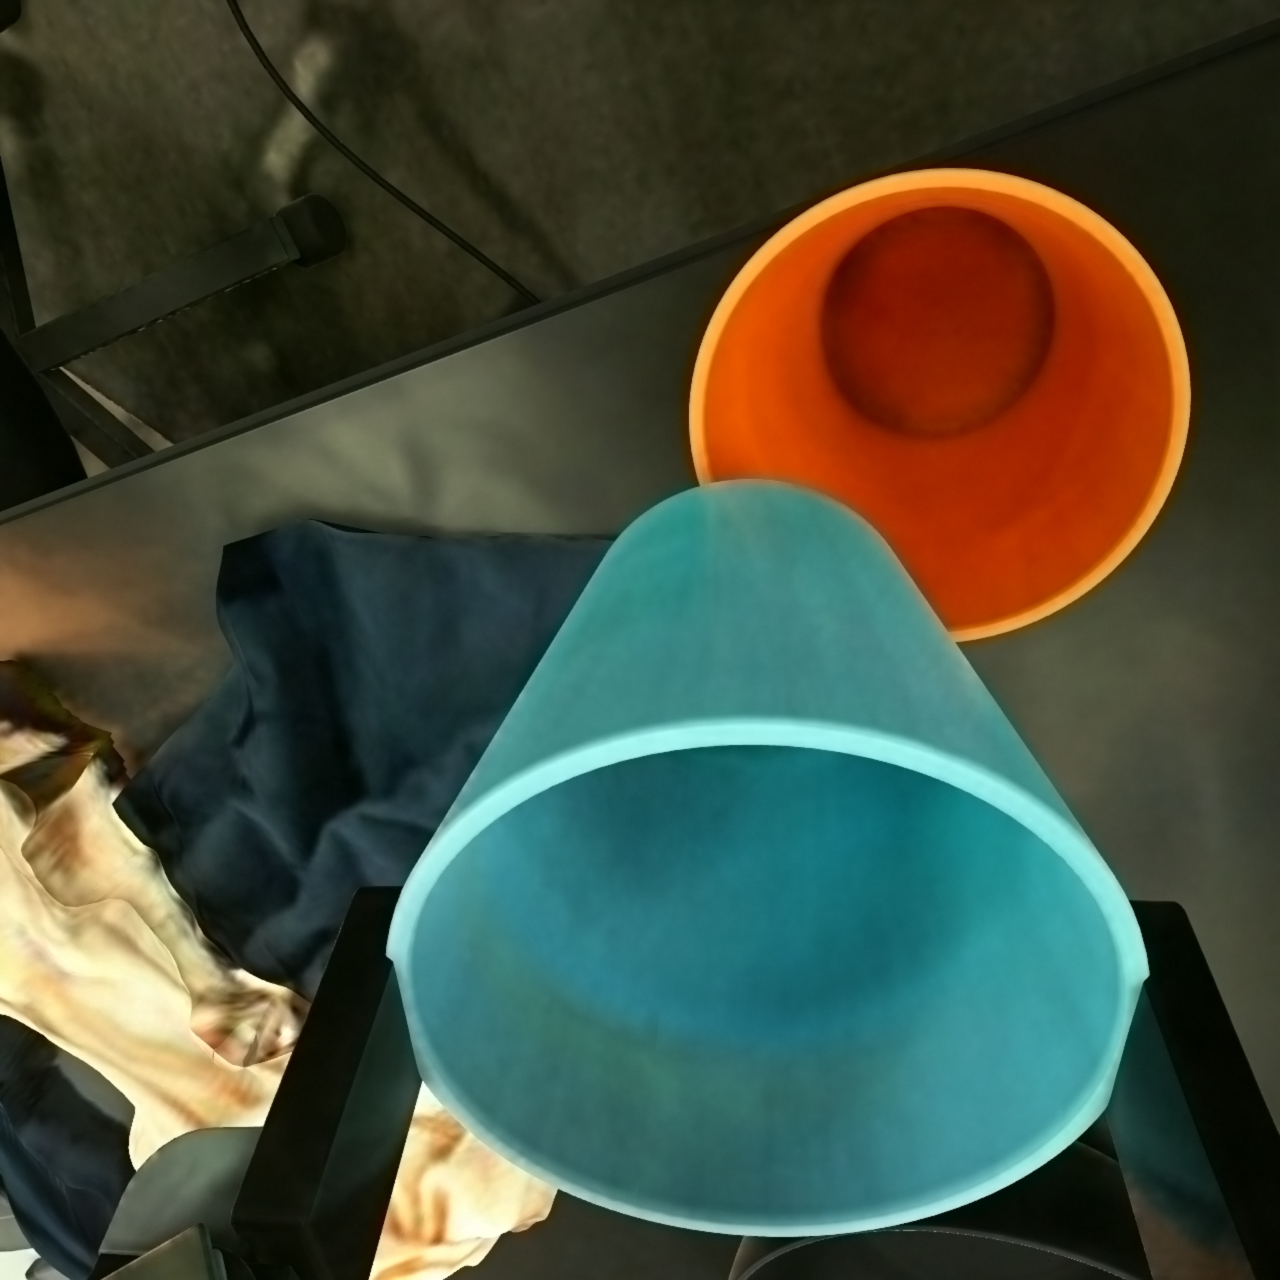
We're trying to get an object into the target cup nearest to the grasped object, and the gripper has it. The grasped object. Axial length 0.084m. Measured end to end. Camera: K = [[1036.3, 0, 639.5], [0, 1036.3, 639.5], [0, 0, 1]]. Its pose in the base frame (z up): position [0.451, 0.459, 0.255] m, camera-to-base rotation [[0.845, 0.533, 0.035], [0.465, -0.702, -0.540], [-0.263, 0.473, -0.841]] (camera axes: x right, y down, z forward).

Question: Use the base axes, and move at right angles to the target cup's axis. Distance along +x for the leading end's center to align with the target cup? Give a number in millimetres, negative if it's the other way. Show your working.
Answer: Move right ≈ 19.7 mm, along [0.94, 0.34, 0.00]
Move farther from the camera ≈ -36.1 mm, along [0.34, -0.94, 0.00]
x: 19.7 × 0.94 + -36.1 × 0.34 = 6.2 mm
So: +6.2

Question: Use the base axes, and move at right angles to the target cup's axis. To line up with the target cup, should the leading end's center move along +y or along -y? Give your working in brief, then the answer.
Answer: Move right ≈ 19.7 mm, along [0.94, 0.34, 0.00]
Move farther from the camera ≈ -36.1 mm, along [0.34, -0.94, 0.00]
y: 19.7 × 0.34 + -36.1 × -0.94 = 40.6 mm
So: +y

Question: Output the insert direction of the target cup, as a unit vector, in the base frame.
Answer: [0.00, 0.00, -1.00]

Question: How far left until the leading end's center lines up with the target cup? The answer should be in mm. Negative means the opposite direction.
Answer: -19.7

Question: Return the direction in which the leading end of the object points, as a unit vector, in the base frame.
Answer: [-0.18, -0.06, -0.98]

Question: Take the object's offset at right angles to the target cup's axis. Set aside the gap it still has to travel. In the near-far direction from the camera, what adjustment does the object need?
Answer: Move it nearer the camera.

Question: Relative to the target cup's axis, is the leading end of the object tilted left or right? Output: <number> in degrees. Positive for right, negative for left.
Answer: -11

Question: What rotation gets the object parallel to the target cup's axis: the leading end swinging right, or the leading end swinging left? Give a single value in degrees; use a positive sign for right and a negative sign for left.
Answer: +11
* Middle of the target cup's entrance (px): (923, 432)
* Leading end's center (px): (747, 624)
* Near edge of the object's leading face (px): (783, 478)
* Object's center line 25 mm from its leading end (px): (748, 707)
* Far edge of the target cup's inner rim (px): (863, 624)
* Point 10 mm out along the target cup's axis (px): (921, 451)
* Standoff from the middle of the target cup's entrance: 13.1 mm
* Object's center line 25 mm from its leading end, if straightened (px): (718, 699)
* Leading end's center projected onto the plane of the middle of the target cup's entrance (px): (759, 592)
